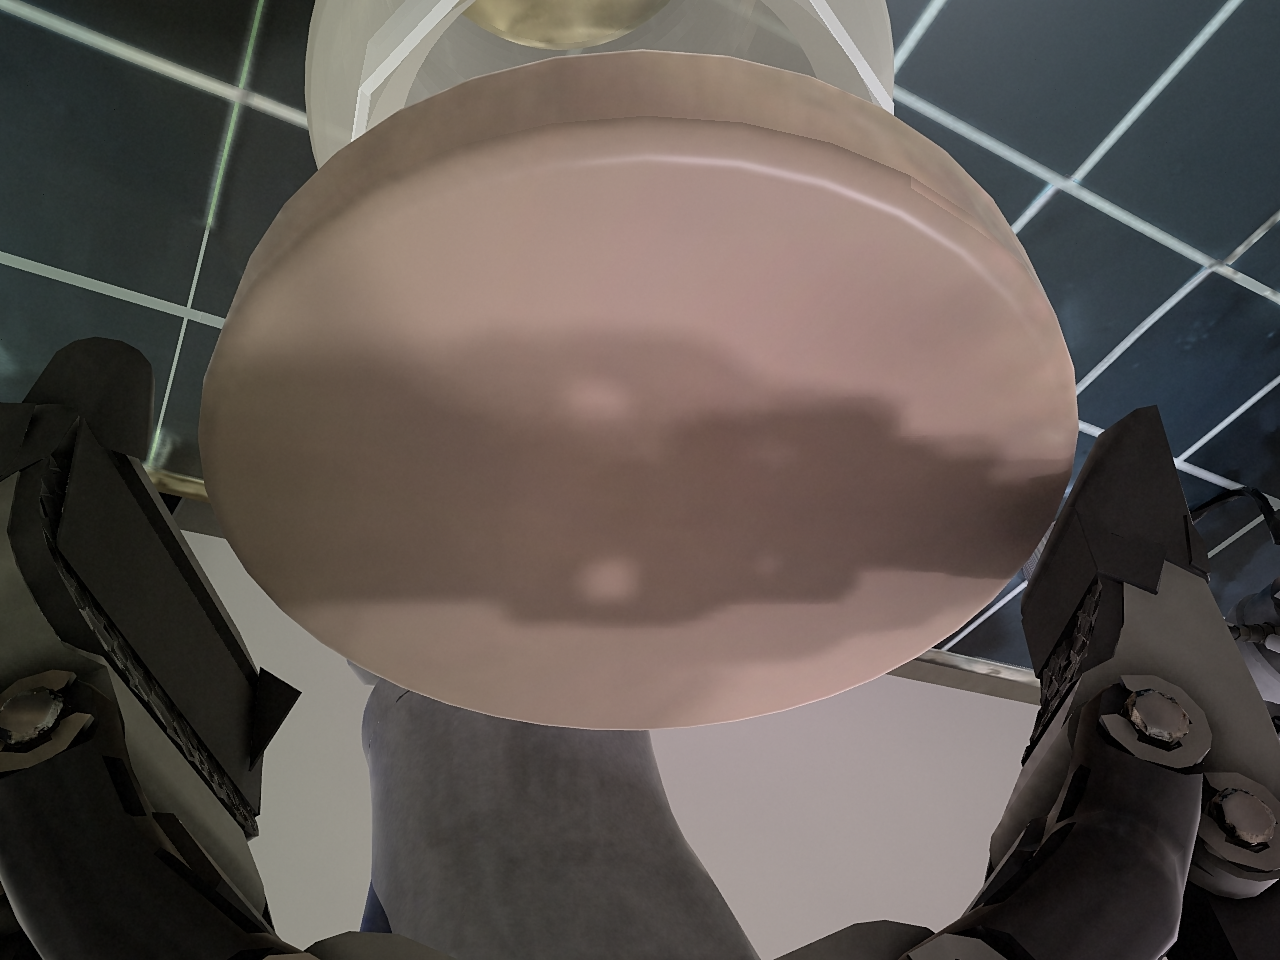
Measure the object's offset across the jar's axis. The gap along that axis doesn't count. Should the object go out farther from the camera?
No

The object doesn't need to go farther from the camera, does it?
No, it doesn't.

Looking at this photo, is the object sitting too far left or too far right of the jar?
It's sitting too far left.

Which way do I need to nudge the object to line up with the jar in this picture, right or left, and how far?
Right, 3 mm

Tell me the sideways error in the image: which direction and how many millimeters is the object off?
Left, 3 mm

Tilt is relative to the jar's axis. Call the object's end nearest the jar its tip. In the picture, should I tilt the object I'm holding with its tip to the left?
Yes

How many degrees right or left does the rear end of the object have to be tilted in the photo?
5° right.
